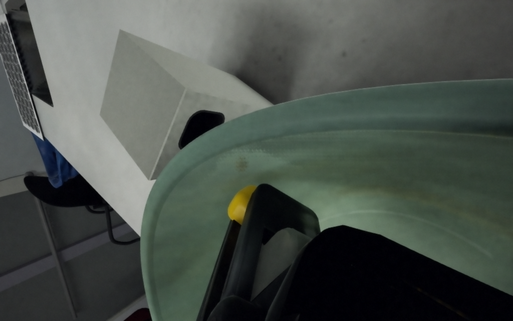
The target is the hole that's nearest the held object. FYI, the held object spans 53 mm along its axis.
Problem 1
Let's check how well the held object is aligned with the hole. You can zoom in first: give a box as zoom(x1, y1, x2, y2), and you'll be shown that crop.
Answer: zoom(120, 60, 310, 250)
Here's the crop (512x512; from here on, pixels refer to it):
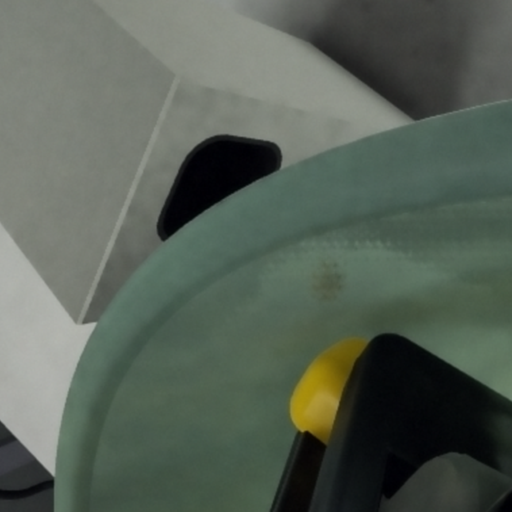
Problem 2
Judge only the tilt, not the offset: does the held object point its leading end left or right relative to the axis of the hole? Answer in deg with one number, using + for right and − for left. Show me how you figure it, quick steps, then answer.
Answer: Leading end at (315, 367)
10 mm back along its center line: (377, 420)
If it were straight, that would be at (370, 425)
The difference has a component of 8.3 px right
At about 8.53 px/mm, that's 8.3 / 8.53 = 1.0 mm
Its back end leans asin(1.0 / 10) = 6° that way, so its leading end points left
Final answer: -6
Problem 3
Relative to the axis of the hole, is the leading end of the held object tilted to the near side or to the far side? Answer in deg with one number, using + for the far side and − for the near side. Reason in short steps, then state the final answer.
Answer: If it were straight, the held object would be seen about 71° from end-on
It's seen about 79° from end-on
Its back end leans 79 - 71 = 8° to the far side, so its leading end points to the near side
Final answer: -8
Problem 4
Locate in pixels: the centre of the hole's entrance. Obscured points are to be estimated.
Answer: (223, 193)
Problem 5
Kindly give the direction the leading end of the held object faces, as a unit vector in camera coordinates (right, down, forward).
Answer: [-0.77, -0.60, 0.22]
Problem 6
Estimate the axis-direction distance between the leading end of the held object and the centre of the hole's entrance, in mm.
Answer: 29.8 mm
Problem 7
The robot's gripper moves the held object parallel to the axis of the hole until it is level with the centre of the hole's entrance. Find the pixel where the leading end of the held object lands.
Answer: (180, 223)
